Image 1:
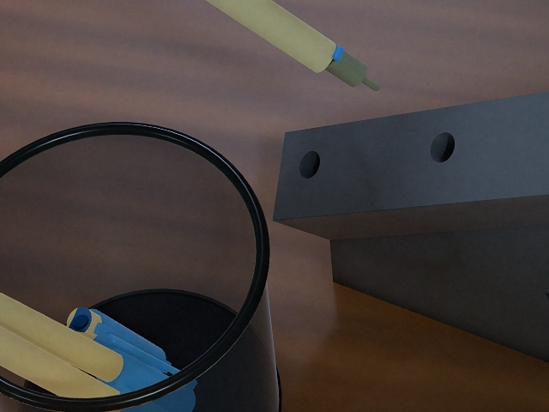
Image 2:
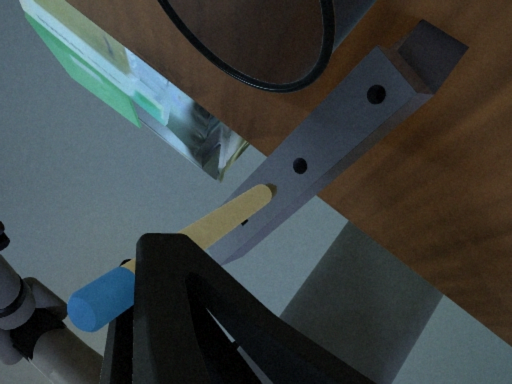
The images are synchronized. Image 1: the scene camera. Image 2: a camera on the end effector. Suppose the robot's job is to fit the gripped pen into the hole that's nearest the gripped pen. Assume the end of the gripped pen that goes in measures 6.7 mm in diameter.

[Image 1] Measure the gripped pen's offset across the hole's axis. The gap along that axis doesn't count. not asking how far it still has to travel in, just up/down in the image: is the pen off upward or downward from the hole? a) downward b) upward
b

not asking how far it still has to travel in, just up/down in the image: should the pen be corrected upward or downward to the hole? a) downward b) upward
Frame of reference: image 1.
a

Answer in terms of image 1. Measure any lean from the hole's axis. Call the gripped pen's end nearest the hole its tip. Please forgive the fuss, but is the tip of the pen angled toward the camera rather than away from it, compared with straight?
Yes

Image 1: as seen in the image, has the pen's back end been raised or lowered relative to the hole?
it's been raised.

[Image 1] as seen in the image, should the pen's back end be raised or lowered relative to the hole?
it should be lowered.

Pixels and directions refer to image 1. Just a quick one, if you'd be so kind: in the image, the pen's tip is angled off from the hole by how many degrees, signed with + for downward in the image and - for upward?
+8°
